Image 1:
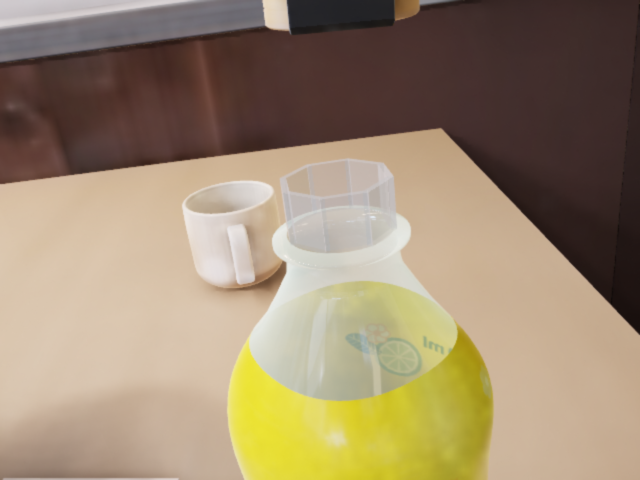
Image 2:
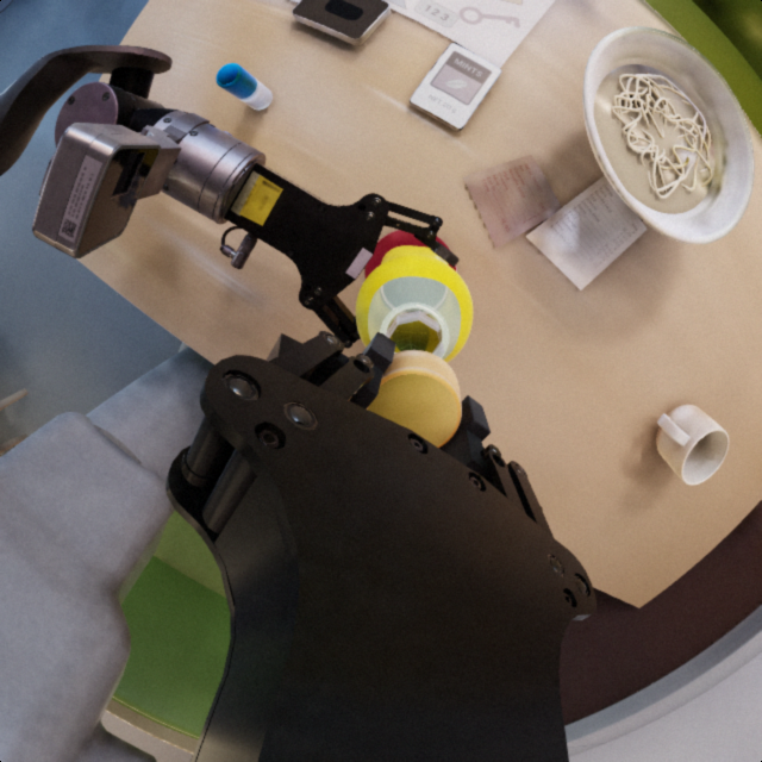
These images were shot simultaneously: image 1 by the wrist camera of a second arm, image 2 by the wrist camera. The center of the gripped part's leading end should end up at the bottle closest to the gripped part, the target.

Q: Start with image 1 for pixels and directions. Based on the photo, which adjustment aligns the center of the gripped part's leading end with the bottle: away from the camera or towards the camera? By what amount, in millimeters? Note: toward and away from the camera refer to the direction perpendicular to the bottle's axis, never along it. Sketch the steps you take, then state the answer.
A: Image 1: leading end at (342,19), bottle at (335,177)
Image 2: leading end at (413,392), bottle at (414,346)
Let g be the gap along the axis, d the offset away from image 1's camera, and s the offset to the right in image 1
s ≈ 4.7 mm
In image 1 it looks 32.0 mm out along the axis: 0.94 g + 0.33 d - 0.01 s = 32.0
In image 2 it looks -0.1 mm across the axis (right is positive): 0.76 d - 0.65 s = -0.1
Solving: g = 32.7 mm, d = 3.9 mm
=> Towards, 3.9 mm
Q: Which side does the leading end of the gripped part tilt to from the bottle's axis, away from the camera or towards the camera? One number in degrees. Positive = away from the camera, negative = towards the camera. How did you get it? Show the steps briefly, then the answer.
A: If it were straight, the gripped part would be seen about 84° from end-on
It's seen about 84° from end-on
Its tail end leans 84 - 84 = 0°
=> 0
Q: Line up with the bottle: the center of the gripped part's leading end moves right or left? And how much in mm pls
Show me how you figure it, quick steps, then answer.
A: Leading end at (342,19), bottle at (335,177)
Gap along the axis ≈ 32.6 mm
Pushed straight on, it lands at (355,169)
Its miss has a component of 20.9 px right
Scale that way ≈ 4.46 px/mm
Offset = 20.9 / 4.46 = 4.7 mm
=> Left, 4.7 mm
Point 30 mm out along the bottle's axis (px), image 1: (320,37)
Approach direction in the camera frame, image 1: [0.11, 0.90, 0.42]
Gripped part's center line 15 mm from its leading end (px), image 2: (412,413)
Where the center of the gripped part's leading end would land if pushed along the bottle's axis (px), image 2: (413,360)
